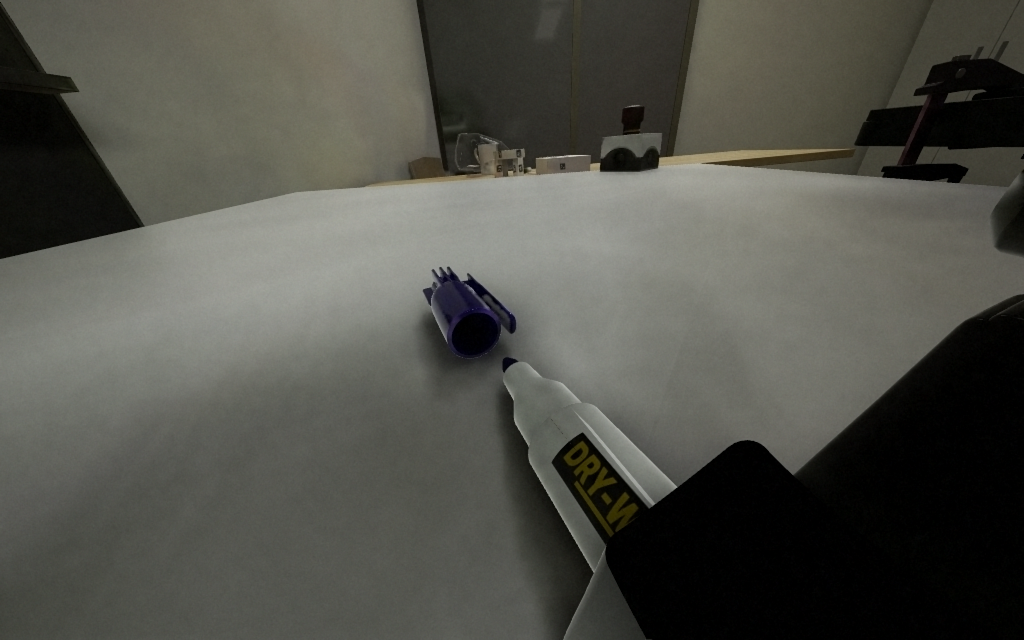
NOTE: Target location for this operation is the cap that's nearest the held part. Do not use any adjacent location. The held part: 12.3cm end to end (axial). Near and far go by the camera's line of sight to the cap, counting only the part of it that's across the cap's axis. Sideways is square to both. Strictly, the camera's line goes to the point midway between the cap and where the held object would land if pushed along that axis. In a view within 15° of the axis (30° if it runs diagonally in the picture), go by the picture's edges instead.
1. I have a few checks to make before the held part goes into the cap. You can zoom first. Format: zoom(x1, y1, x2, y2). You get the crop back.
zoom(420, 270, 600, 450)
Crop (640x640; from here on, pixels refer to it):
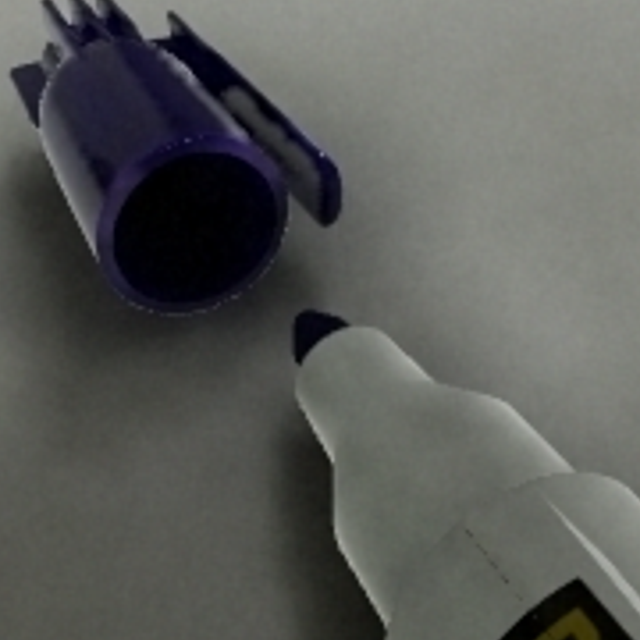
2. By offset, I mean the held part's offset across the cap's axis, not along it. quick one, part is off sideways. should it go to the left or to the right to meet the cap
to the left
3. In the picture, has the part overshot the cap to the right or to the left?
It has overshot to the right.
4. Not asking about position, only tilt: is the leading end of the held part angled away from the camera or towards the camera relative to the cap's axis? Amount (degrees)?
4° away
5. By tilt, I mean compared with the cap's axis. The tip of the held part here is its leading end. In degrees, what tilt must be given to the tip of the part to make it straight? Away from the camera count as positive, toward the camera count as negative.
-4°
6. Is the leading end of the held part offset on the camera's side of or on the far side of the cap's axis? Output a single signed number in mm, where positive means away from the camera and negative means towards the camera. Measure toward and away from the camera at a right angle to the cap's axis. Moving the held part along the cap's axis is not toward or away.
3.8
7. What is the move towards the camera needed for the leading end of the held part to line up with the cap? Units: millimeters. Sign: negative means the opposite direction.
3.8
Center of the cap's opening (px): (196, 229)
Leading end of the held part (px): (303, 318)
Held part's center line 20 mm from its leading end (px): (439, 493)
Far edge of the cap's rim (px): (236, 284)
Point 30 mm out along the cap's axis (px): (370, 487)
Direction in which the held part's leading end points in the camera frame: [-0.39, -0.38, 0.84]
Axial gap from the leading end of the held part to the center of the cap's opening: 11.2 mm
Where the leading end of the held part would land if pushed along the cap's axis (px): (247, 243)
